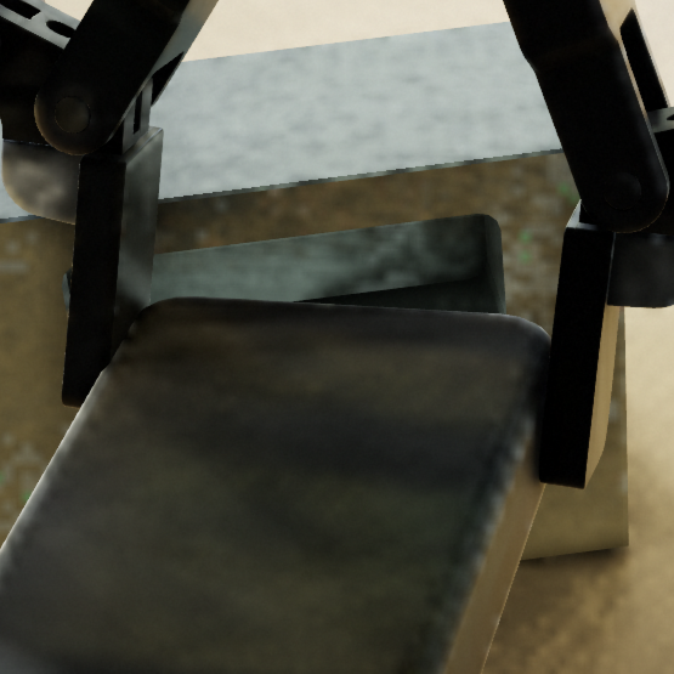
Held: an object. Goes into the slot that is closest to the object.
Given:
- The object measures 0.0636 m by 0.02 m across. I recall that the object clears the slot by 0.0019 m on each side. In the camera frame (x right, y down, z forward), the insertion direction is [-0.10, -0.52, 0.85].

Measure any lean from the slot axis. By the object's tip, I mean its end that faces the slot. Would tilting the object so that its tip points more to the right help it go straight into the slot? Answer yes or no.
no

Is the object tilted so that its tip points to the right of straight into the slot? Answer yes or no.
yes

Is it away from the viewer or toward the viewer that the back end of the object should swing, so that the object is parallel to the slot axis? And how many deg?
away, 8°

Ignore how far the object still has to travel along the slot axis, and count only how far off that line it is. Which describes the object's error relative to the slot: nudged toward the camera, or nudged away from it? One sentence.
It's nudged away from the camera.

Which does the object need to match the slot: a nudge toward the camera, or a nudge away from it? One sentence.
It needs a nudge toward the camera.

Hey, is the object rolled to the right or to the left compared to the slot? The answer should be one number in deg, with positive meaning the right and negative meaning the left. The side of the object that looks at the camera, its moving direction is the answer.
+1

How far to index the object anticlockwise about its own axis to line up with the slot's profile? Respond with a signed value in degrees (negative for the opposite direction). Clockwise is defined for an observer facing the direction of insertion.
+1
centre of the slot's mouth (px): (287, 303)
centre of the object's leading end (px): (356, 357)
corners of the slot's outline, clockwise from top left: (58, 266), (502, 210), (507, 339), (78, 394)
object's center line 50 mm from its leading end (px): (274, 542)
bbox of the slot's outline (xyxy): [58, 210, 507, 394]
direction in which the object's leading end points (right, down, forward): [0.25, -0.44, 0.86]
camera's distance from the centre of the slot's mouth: 41.6 cm
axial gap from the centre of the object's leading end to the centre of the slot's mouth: 15.3 mm
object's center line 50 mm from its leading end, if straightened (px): (405, 571)
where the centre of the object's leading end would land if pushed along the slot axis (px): (343, 300)
